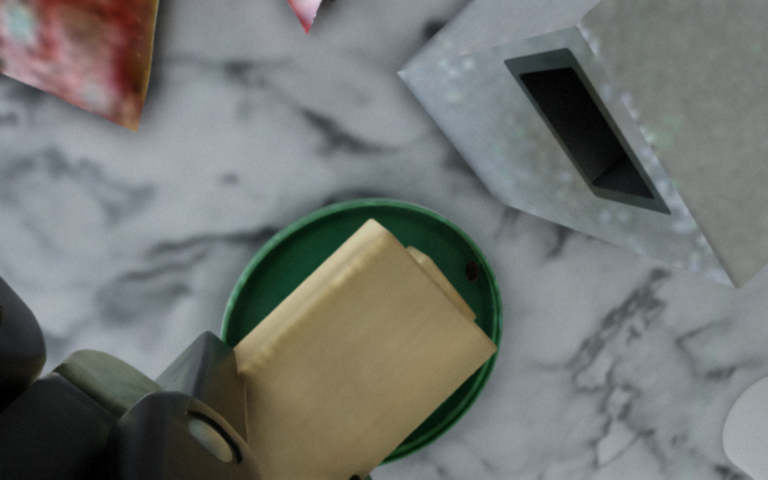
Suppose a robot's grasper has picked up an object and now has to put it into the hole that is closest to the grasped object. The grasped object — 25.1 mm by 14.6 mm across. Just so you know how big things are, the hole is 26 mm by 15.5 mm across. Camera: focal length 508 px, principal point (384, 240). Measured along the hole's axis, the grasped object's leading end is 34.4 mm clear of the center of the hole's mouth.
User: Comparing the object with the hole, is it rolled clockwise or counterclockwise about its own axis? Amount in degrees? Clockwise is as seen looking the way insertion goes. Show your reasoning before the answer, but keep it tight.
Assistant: Across its leading end, its midline runs from (379, 222) to (481, 332)
Matched to the hole, that would run from (380, 224) to (479, 329)
So it's rolled about 5° counterclockwise
Final answer: Counterclockwise, 5 degrees
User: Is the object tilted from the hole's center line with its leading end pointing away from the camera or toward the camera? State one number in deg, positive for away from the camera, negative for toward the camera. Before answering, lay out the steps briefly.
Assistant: If it were straight, the object would be seen about 88° from end-on
It's seen about 88° from end-on
Its tail end leans 88 - 88 = 0°
Final answer: 0
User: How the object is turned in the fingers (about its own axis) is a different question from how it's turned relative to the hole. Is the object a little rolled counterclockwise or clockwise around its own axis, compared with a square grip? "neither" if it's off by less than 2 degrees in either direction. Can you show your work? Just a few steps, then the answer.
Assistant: Across its leading end, its midline runs from (379, 222) to (481, 332)
Square in the fingers, that would run from (379, 222) to (481, 332)
So it's rolled about 0°
Final answer: neither
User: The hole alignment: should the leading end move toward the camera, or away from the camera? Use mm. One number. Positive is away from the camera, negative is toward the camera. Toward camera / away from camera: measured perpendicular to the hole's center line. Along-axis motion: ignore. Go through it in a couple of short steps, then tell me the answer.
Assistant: Leading end at (432, 279), hole at (584, 134)
Gap along the axis ≈ 34.4 mm
Pushed straight in, it lands at (591, 130)
Its miss has a component of 7.9 px toward the camera
Scale that way ≈ 2.84 px/mm
Offset = 7.9 / 2.84 = 2.8 mm
Final answer: 2.8
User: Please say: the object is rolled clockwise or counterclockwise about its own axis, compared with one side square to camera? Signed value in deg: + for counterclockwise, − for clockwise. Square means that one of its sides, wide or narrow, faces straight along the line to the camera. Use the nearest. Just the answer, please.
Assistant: -22
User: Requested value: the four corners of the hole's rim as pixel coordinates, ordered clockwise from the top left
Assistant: (517, 74), (572, 66), (655, 199), (593, 186)
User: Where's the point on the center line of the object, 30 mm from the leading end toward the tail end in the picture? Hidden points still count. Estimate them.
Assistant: (293, 413)
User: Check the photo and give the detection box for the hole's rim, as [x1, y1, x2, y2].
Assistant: [517, 66, 655, 199]
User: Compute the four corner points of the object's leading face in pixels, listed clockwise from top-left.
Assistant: (370, 216), (389, 230), (500, 349), (465, 317)
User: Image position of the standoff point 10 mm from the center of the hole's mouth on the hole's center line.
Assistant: (539, 176)
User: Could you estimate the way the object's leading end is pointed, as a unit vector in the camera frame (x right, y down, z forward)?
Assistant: [0.72, -0.69, 0.02]
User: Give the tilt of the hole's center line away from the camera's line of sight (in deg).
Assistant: 66 degrees
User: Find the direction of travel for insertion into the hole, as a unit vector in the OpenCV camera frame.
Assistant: [0.73, -0.68, 0.02]
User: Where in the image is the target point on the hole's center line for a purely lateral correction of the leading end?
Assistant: (430, 278)
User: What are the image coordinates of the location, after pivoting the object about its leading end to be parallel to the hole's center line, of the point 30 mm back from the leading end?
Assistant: (291, 412)
